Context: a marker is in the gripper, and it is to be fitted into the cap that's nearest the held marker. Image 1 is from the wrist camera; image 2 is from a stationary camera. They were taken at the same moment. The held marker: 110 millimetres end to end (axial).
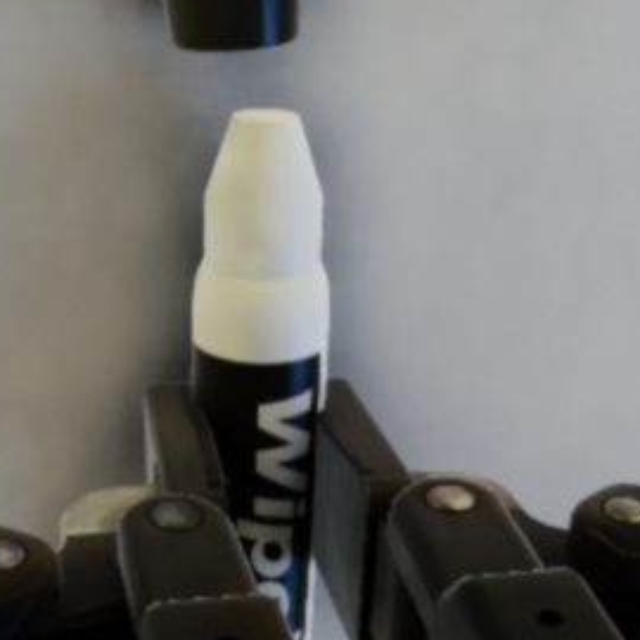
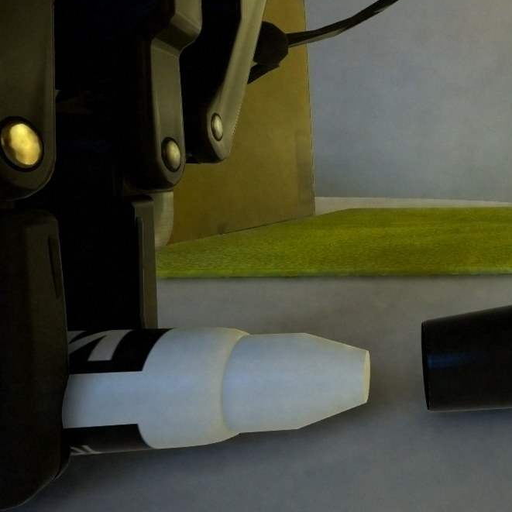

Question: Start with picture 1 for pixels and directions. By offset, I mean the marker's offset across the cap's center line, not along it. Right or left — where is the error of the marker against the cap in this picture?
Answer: Right
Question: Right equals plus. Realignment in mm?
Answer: -3.0 mm
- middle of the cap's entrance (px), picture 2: (426, 365)
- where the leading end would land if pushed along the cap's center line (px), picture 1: (260, 34)
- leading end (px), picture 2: (367, 376)
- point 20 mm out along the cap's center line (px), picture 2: (302, 379)
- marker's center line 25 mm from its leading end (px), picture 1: (260, 310)
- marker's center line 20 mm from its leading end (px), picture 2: (233, 382)
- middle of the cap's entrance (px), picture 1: (235, 36)
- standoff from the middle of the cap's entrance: 9.8 mm
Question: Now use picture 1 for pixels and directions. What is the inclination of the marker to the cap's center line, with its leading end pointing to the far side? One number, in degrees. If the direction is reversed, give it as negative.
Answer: +3
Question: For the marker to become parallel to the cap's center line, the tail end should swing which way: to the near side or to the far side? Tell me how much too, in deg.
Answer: far side, 3 degrees
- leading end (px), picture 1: (265, 115)
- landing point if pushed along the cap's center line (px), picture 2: (428, 368)
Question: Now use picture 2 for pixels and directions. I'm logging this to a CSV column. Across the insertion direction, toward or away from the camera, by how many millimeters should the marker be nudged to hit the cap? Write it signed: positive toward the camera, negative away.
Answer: -2.9
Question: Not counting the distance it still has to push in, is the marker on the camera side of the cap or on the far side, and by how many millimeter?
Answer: On the camera side, 2.9 mm.
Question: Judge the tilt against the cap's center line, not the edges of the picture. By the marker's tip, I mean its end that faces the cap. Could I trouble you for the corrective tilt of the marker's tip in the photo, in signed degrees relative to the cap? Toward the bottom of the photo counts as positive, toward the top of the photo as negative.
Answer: -4°
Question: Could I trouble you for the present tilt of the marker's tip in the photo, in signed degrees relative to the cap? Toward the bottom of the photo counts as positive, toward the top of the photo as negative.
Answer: +4°
